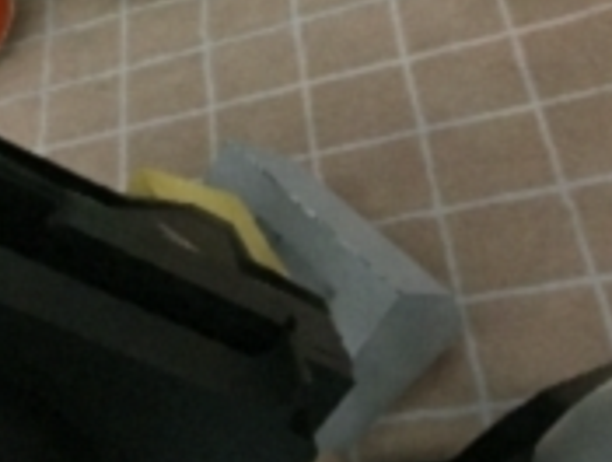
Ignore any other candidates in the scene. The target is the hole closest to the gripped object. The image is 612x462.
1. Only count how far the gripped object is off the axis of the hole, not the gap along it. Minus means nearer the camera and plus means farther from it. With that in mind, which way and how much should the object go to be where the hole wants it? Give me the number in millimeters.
+10.0 mm

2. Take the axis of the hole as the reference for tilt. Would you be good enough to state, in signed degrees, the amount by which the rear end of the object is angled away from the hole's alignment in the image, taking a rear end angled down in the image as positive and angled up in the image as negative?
-10°

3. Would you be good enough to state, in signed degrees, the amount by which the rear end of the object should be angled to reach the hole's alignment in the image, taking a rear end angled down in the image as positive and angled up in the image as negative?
+10°

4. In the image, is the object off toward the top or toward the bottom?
Top

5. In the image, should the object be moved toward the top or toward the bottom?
Bottom

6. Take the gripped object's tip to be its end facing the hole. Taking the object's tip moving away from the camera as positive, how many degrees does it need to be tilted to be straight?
11°
